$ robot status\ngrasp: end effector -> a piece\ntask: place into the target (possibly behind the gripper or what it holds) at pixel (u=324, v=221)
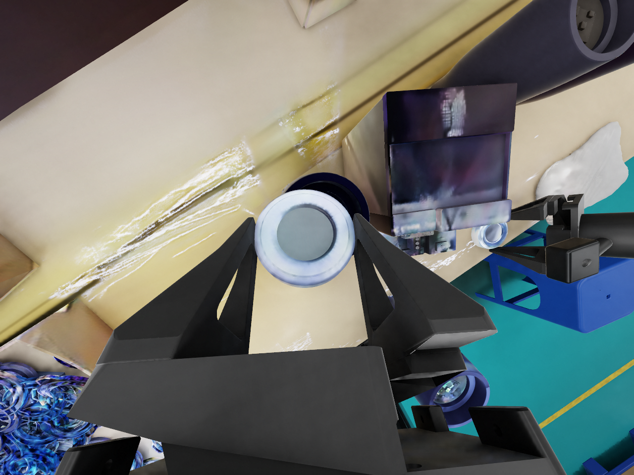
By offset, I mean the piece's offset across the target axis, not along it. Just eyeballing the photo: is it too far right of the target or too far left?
It's too far left.
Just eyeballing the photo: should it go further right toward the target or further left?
It should go further right.
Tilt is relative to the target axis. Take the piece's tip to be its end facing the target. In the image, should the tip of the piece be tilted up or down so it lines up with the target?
up
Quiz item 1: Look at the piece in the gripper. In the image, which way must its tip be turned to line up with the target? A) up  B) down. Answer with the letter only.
A
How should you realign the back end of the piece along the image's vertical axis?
Tilt it down
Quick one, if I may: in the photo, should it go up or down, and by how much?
Up, 8.7 mm
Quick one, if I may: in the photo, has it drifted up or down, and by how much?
Down, 8.7 mm
